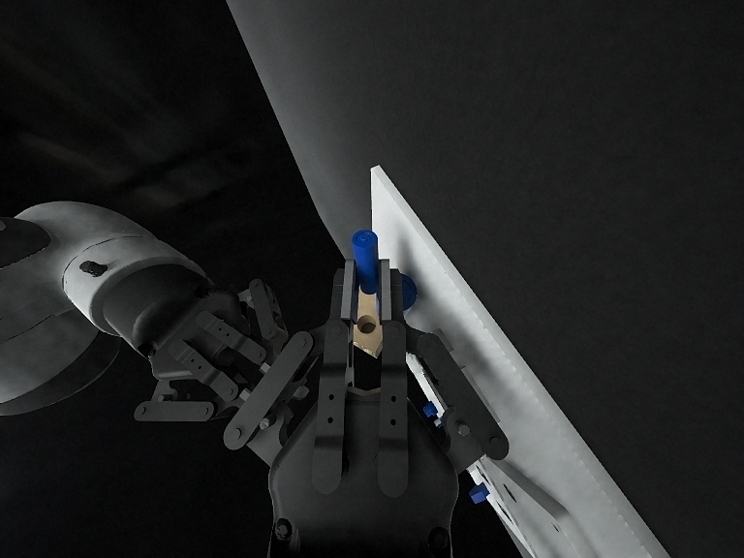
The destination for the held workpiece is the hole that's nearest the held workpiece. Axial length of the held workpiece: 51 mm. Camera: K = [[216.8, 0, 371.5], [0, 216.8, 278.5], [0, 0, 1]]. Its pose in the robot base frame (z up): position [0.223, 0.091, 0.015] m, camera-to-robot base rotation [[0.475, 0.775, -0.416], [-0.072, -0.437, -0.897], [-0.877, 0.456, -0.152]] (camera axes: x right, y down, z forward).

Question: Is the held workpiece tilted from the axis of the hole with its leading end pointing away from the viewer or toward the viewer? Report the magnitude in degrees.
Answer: 8° toward
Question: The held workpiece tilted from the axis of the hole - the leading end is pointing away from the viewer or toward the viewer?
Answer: toward
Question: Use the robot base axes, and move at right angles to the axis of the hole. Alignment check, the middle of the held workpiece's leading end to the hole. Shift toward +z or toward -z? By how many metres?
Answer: 0.0123 m +z
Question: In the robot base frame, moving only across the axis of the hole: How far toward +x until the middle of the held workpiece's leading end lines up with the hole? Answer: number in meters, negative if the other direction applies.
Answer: +0.0026
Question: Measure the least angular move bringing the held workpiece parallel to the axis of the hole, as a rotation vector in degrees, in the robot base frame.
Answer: [5, 0, -7]
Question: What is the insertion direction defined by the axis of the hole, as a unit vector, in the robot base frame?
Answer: [0.00, -1.00, 0.00]
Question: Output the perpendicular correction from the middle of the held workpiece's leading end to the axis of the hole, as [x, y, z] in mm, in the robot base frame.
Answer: [2.6, 0.0, 12.3]
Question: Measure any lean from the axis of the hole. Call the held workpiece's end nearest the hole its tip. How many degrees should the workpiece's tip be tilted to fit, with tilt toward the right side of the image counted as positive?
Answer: 3°
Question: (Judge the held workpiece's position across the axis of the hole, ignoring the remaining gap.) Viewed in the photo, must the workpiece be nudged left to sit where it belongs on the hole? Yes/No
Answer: Yes
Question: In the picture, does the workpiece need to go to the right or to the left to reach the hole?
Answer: It needs to go to the left.
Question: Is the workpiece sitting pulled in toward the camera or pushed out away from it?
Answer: Pushed out away from the camera, 5.3 mm.
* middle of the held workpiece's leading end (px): (369,287)
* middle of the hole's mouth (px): (366,324)
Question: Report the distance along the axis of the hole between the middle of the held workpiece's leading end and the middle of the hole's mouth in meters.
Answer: Can't tell exactly at this size: about 0.0640 to 0.0880 m. A closer look would settle it.
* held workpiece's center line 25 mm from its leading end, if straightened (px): (366,270)
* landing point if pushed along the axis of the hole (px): (375,316)
